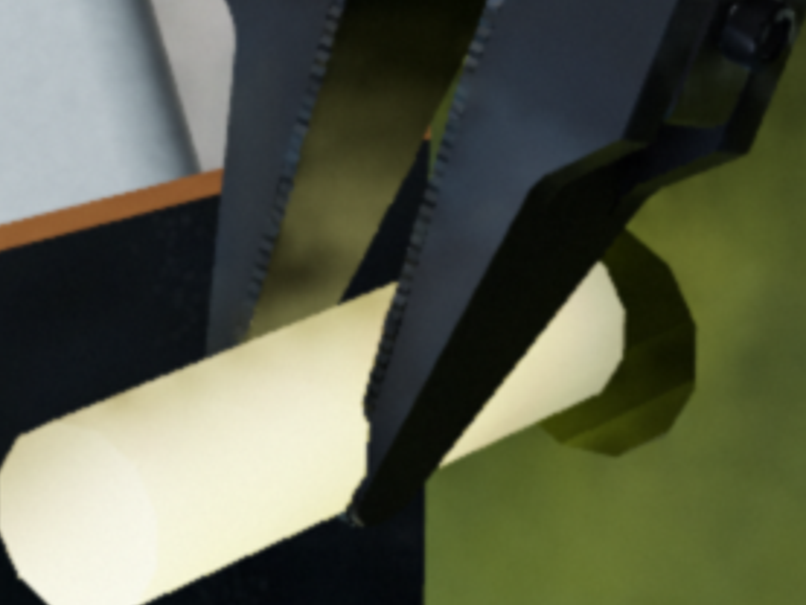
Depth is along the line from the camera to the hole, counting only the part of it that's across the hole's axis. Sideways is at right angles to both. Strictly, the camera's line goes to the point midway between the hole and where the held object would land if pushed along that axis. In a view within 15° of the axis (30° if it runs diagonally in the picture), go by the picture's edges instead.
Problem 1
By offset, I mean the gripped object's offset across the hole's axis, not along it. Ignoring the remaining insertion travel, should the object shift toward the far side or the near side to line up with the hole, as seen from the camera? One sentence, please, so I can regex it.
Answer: It should shift toward the far side.

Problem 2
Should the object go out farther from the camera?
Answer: Yes

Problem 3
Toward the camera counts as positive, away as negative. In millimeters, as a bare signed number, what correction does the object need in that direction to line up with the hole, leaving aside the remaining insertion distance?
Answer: -2

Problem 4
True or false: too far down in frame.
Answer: False
